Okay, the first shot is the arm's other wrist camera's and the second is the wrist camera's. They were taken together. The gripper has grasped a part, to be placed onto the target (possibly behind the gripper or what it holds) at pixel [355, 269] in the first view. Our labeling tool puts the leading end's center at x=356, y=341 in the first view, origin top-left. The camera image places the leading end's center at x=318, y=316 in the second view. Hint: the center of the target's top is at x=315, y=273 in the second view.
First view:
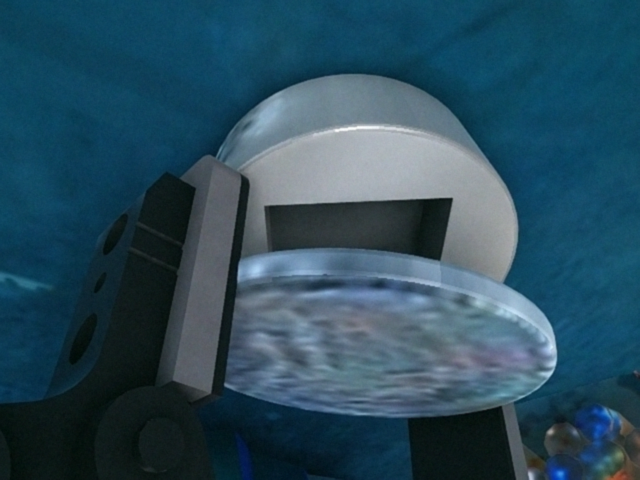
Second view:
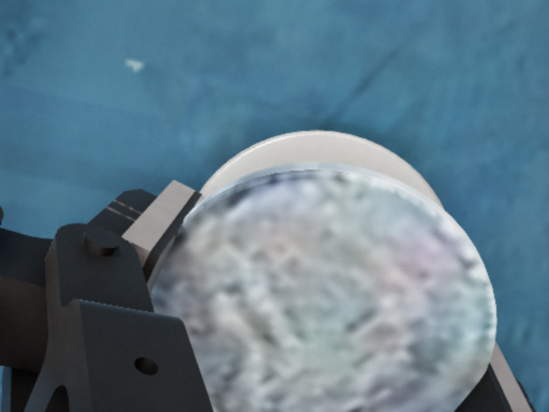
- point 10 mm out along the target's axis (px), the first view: x=362, y=310
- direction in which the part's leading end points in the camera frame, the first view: [0.10, -0.84, 0.53]
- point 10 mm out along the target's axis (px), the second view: x=315, y=284
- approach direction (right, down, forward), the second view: [0.06, -0.11, 0.99]
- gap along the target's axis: 12.2 mm
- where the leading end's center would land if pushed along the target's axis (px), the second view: x=317, y=300
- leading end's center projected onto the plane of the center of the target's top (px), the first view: x=348, y=290

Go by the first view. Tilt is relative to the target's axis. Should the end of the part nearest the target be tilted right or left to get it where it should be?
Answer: left

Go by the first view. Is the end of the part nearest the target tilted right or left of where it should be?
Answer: right

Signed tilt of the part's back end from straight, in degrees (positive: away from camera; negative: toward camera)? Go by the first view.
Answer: +15°

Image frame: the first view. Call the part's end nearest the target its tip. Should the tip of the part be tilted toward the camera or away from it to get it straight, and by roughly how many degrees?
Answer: Away from the camera, 15°

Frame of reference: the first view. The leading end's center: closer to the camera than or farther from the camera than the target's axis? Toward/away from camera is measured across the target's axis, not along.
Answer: farther

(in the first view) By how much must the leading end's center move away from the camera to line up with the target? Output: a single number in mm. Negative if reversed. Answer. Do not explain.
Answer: -5.5

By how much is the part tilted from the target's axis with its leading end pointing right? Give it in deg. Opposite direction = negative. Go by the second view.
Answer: 5

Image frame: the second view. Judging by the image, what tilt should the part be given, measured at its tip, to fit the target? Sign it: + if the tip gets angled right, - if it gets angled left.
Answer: -5°
